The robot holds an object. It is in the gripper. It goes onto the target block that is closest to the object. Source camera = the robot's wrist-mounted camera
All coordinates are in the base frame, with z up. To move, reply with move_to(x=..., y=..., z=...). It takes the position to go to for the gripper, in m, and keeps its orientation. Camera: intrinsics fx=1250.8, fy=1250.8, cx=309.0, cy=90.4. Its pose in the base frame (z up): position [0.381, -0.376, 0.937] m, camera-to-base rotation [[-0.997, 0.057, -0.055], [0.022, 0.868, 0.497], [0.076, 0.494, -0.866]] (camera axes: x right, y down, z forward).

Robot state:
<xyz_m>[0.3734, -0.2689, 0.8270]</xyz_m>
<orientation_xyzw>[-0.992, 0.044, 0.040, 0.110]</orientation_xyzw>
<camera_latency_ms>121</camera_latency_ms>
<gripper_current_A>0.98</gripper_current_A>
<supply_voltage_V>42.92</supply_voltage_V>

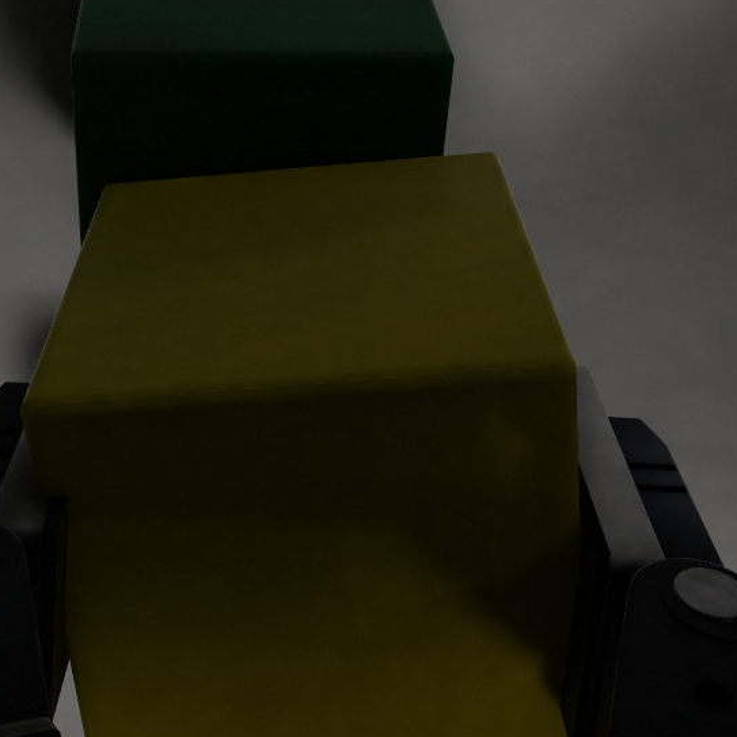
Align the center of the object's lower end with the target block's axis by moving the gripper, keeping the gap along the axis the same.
move_to(x=0.3798, y=-0.2789, z=0.8270)
